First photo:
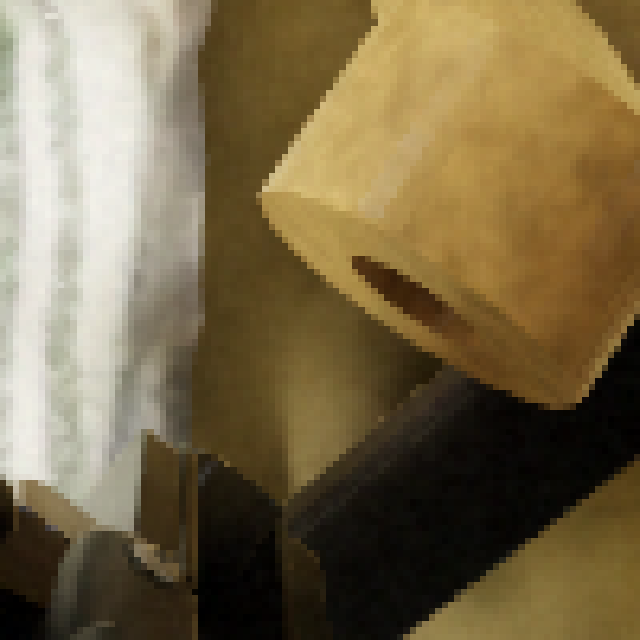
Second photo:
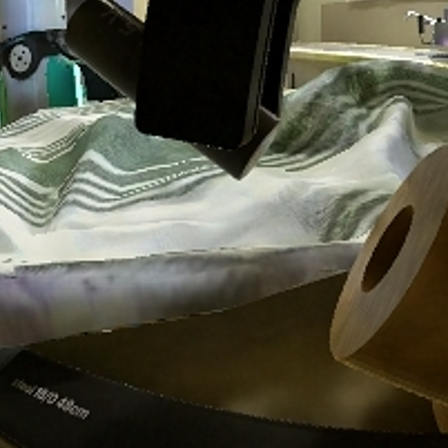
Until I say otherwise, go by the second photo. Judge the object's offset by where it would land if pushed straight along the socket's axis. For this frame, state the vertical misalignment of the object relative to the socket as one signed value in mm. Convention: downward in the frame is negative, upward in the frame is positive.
+4.2 mm

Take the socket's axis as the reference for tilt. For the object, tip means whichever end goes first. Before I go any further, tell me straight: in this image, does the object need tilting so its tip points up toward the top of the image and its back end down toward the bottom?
Yes

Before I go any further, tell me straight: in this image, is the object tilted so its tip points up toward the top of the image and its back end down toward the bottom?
No

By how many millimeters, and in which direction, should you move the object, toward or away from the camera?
5.5 mm toward the camera
